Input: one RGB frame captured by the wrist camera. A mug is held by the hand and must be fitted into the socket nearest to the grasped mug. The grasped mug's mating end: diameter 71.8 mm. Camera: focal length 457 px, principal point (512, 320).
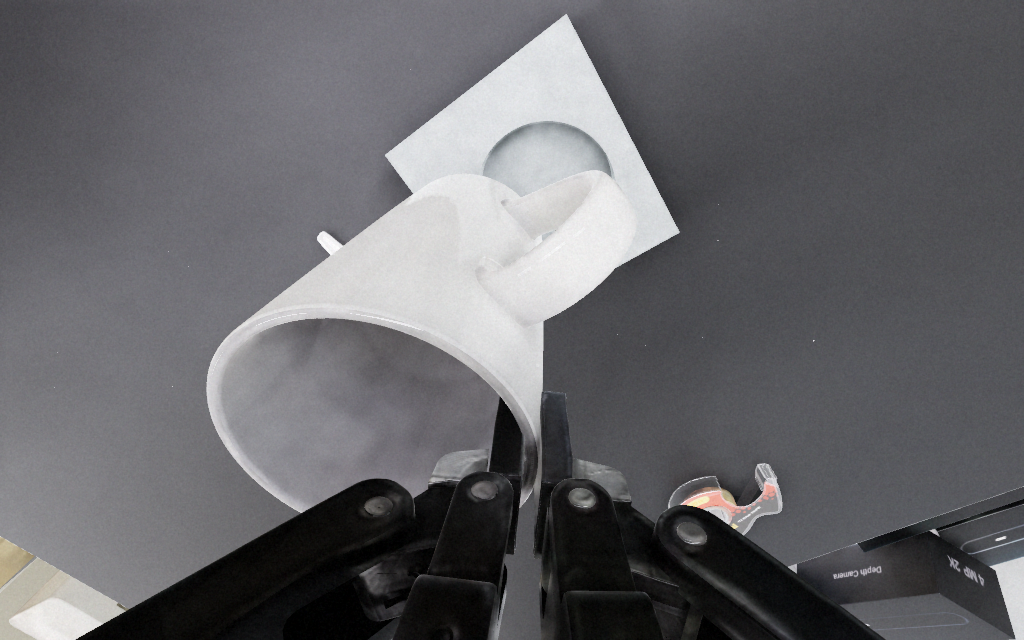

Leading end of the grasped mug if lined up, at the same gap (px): (544, 212)
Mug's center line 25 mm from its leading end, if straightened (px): (463, 262)

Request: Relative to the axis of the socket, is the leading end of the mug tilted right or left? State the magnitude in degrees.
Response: 1° right

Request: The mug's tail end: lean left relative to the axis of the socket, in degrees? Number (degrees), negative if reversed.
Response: 1
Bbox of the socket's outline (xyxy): [477, 121, 616, 261]
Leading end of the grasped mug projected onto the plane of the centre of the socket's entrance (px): (481, 224)
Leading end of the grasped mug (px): (472, 244)
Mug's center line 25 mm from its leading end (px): (460, 267)

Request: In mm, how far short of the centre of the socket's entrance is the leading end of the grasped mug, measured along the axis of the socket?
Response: Can't tell exactly from nearly end-on: roughly 30 to 56 mm. A look from the side would settle it.
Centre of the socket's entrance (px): (545, 196)

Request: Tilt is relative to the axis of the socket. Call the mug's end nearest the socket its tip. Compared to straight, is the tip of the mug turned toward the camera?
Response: Yes

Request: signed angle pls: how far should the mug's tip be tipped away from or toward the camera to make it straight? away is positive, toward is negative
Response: +6°

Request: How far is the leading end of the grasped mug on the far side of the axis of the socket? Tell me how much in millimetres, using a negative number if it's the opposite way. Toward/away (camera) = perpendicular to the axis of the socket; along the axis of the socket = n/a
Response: 25.1

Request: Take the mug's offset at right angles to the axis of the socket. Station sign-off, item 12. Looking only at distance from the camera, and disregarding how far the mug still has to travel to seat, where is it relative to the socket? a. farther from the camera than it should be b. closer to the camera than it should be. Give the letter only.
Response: a
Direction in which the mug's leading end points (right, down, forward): [0.13, -0.54, 0.83]

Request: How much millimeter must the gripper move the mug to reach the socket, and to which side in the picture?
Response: 28.7 mm to the right

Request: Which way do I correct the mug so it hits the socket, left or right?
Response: right
